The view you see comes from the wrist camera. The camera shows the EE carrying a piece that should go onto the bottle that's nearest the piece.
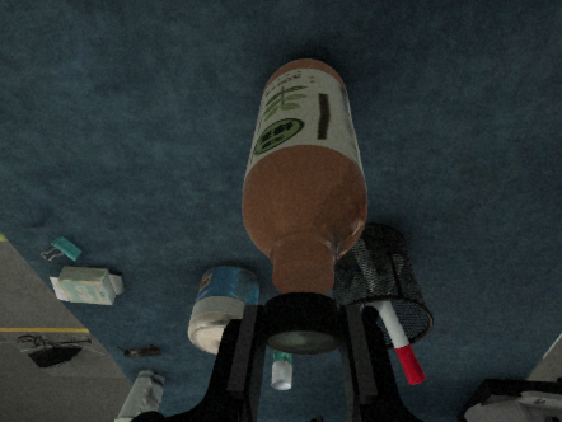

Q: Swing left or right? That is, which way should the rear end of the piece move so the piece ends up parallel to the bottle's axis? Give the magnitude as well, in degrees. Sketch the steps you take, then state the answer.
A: Leading end at (301, 306)
10 mm back along its center line: (301, 331)
If it were straight, that would be at (301, 330)
The difference has a component of 0.2 px left
At about 2.66 px/mm, that's 0.2 / 2.66 = 0.1 mm
Its rear end leans asin(0.1 / 10) = 1° that way, so its leading end points right
=> 1 deg right
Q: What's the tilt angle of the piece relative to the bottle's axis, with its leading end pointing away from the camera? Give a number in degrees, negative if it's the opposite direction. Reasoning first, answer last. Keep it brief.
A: If it were straight, the piece would be seen about 57° from end-on
It's seen about 66° from end-on
Its rear end leans 66 - 57 = 9° away from the camera, so its leading end points towards the camera
=> -9
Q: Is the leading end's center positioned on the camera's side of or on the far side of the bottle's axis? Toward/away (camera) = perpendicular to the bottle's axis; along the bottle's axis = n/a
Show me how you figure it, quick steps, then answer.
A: Leading end at (301, 306), bottle at (303, 281)
Gap along the axis ≈ 10.3 mm
Pushed straight on, it lands at (302, 285)
Its miss has a component of 4.2 px away from the camera
Scale that way ≈ 1.46 px/mm
Offset = 4.2 / 1.46 = 2.9 mm
=> Far side
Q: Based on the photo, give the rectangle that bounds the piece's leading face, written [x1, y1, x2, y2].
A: [264, 289, 339, 321]
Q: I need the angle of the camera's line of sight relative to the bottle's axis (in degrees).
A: 53
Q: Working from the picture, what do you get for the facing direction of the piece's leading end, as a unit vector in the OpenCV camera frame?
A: [0.08, -0.75, 0.66]
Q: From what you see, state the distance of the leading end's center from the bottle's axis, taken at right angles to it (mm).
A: 2.9
